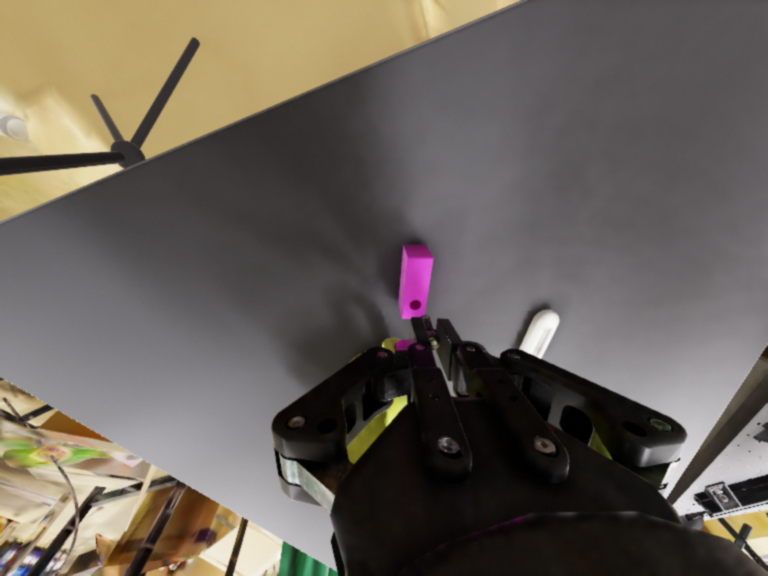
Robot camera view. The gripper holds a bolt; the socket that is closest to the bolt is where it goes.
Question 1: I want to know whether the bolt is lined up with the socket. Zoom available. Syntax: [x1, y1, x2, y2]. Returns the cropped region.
[380, 280, 480, 380]
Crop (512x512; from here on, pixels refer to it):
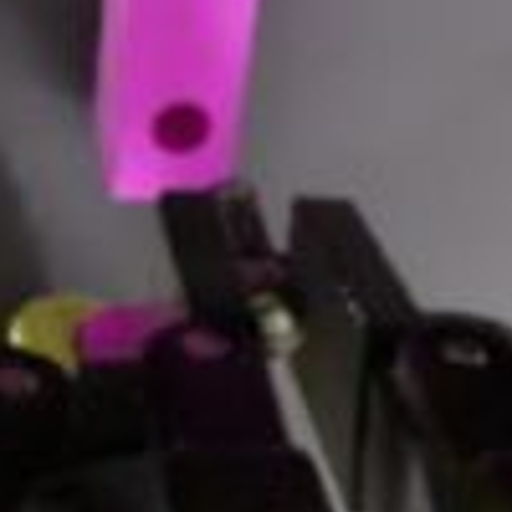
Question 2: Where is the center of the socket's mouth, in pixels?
(181, 128)
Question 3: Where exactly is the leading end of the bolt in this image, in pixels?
(227, 200)
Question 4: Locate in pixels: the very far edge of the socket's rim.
(188, 152)
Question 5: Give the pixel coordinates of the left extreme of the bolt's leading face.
(199, 208)
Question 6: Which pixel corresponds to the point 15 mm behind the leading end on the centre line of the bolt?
(248, 276)
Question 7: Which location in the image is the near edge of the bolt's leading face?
(221, 179)
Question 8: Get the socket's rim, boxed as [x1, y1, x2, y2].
[150, 102, 212, 153]
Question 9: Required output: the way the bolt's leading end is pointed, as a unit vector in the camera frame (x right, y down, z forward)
[-0.04, -0.53, 0.85]
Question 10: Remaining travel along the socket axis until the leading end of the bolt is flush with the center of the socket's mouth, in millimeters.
7 mm
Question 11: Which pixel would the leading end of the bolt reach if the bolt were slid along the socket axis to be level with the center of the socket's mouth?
(218, 171)
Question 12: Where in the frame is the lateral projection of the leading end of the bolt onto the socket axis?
(189, 156)
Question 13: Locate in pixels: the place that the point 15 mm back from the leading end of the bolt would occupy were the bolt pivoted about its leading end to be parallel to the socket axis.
(250, 274)
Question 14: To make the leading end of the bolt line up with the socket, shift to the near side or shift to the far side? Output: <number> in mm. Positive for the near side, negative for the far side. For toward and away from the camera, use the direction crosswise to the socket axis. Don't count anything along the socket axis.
9
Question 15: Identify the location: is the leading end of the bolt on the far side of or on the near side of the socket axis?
far side
